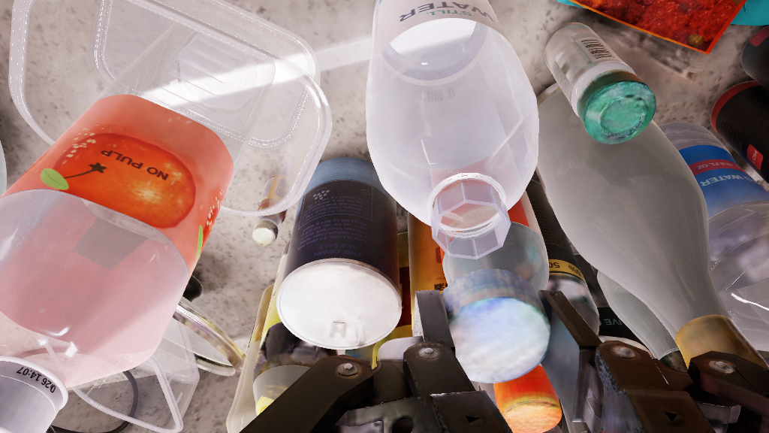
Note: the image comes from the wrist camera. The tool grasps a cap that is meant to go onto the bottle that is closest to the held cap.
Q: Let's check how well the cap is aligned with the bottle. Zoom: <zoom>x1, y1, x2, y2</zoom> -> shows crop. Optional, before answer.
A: <zoom>380, 170, 610, 400</zoom>
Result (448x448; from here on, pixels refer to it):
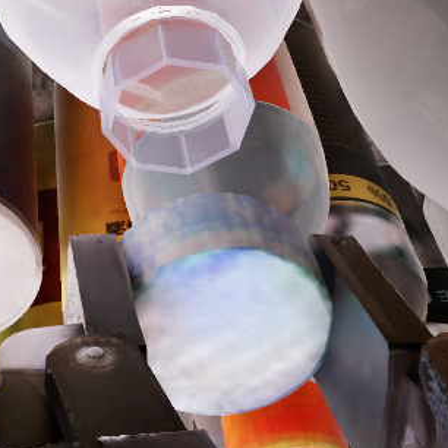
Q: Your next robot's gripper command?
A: Swing the cap's rear end 3° to the left and 10° further from the camera, pivoting on its leading end. Shift the cap 6.2 mm nearer to the camera. Then guide it straight on.
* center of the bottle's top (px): [178, 118]
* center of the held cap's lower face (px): [208, 277]
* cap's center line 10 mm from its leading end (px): [219, 318]
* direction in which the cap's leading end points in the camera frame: [0.00, -0.46, 0.89]
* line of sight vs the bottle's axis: 39°
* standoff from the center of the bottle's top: 33.1 mm
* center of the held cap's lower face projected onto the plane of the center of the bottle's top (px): [182, 144]
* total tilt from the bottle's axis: 10°
